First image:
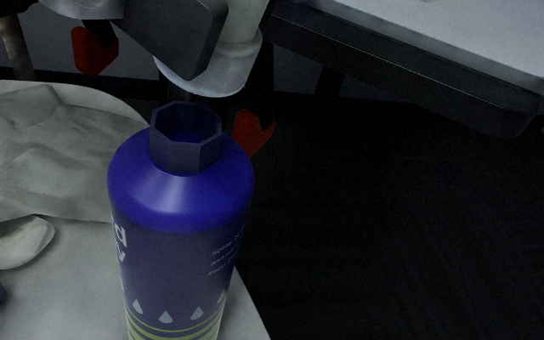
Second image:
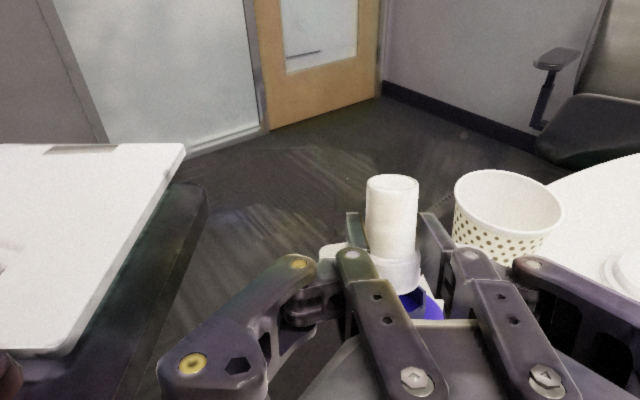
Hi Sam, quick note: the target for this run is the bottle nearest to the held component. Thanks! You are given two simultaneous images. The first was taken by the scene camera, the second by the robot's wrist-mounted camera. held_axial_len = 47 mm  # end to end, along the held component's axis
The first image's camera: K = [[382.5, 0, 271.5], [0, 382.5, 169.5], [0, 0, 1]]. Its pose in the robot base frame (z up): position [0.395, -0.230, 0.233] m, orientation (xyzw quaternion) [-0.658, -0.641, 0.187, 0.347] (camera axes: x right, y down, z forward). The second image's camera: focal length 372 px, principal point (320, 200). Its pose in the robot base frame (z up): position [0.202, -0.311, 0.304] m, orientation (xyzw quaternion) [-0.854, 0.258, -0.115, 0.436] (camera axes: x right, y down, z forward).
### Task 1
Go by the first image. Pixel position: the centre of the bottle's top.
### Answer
(186, 122)
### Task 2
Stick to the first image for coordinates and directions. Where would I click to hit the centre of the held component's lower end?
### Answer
(201, 63)
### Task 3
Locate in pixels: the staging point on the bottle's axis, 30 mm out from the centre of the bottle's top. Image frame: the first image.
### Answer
(192, 31)
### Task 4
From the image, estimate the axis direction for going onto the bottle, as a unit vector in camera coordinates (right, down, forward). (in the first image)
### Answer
[-0.20, 0.70, 0.69]
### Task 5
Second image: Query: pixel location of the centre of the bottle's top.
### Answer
(403, 295)
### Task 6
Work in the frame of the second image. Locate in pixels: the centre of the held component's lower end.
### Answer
(387, 277)
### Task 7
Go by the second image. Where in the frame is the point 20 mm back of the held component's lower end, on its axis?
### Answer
(389, 239)
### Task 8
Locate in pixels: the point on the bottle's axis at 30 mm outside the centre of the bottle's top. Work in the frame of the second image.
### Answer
(410, 251)
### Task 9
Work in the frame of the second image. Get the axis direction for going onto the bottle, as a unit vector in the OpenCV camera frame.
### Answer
[0.03, 0.80, 0.59]
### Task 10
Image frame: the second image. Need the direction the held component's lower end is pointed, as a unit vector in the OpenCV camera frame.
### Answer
[0.02, 0.92, 0.38]
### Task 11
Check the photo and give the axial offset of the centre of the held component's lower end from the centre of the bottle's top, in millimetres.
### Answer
16
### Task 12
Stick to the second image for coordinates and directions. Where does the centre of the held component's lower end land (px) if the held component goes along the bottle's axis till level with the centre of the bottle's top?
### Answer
(385, 299)
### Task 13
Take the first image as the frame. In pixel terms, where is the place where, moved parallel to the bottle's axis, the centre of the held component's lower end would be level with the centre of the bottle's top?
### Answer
(198, 106)
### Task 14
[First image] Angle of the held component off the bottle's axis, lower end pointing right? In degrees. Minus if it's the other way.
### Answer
-11.5
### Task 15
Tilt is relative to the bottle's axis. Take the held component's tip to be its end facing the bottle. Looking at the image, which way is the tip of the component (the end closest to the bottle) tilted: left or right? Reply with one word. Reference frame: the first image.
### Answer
left
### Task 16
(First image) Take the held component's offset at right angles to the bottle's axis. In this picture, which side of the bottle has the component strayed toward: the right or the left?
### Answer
It has strayed toward the right.
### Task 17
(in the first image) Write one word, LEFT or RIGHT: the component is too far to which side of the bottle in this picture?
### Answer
RIGHT
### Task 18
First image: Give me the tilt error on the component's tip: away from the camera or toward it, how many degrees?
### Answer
Away from the camera, 7.8°
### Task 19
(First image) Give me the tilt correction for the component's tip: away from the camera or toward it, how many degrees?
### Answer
Toward the camera, 7.8°
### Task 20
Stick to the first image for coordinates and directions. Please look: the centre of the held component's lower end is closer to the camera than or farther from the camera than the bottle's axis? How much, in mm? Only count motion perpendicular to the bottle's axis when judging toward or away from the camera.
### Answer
9 mm farther
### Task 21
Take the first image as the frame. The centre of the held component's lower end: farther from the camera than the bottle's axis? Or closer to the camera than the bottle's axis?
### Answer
farther
